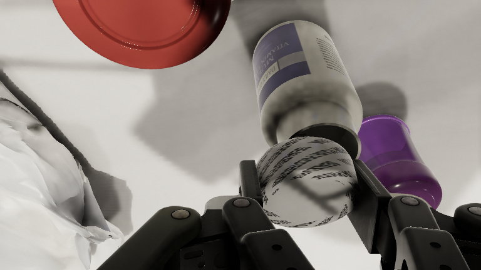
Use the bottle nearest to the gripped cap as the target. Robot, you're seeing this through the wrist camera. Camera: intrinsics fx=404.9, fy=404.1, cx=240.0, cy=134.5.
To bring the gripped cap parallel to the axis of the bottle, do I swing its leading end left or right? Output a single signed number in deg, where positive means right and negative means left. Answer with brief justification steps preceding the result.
Leading end at (302, 168)
10 mm back along its center line: (305, 188)
If it were straight, that would be at (306, 186)
The difference has a component of 1.2 px left
At about 2.6 px/mm, that's 1.2 / 2.6 = 0.5 mm
Its rear end leans asin(0.5 / 10) = 3° that way, so its leading end points right
=> -3

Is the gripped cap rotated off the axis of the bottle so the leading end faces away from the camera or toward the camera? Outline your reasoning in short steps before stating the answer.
Leading end at (302, 168)
10 mm back along its center line: (305, 188)
If it were straight, that would be at (306, 186)
The difference has a component of 1.6 px away from the camera
At about 1.72 px/mm, that's 1.6 / 1.72 = 0.9 mm
Its rear end leans asin(0.9 / 10) = 5° that way, so its leading end points toward the camera
=> Toward

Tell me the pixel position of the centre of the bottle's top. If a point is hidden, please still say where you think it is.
(320, 154)

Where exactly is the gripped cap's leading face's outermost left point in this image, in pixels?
(255, 177)

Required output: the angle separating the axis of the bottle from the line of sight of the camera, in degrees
45

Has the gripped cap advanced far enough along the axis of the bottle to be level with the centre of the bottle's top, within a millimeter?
No

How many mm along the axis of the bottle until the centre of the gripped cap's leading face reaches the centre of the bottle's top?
6.5 mm

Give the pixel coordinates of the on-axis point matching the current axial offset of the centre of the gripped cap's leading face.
(323, 164)

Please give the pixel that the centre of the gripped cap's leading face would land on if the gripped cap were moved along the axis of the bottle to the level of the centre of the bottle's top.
(299, 157)
